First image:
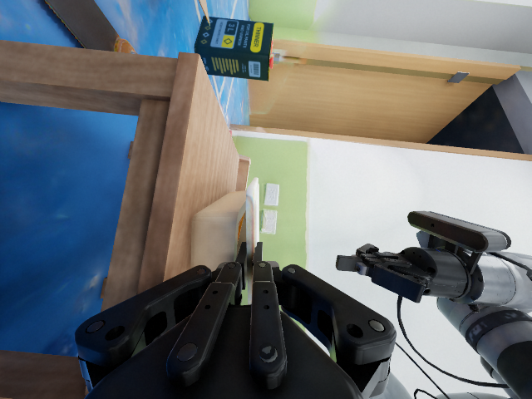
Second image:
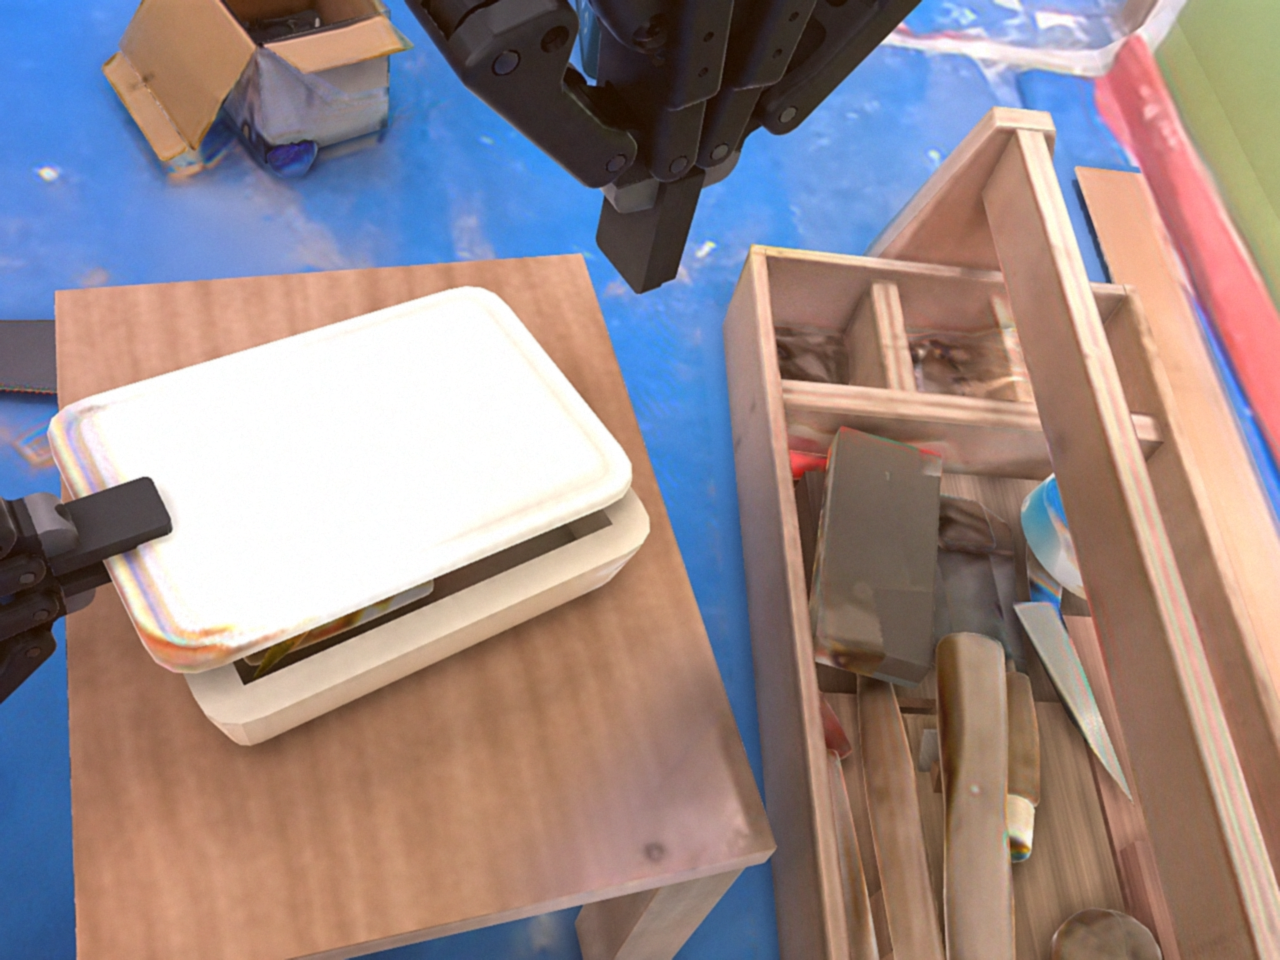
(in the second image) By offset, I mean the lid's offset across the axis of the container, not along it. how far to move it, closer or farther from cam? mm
closer, 13.3 mm

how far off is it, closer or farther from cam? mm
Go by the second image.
farther, 13.3 mm

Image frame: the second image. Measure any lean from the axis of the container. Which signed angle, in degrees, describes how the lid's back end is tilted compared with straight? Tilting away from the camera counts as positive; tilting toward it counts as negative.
+6°

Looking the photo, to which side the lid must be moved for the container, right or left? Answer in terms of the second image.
Right

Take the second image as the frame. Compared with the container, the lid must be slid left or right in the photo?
Right
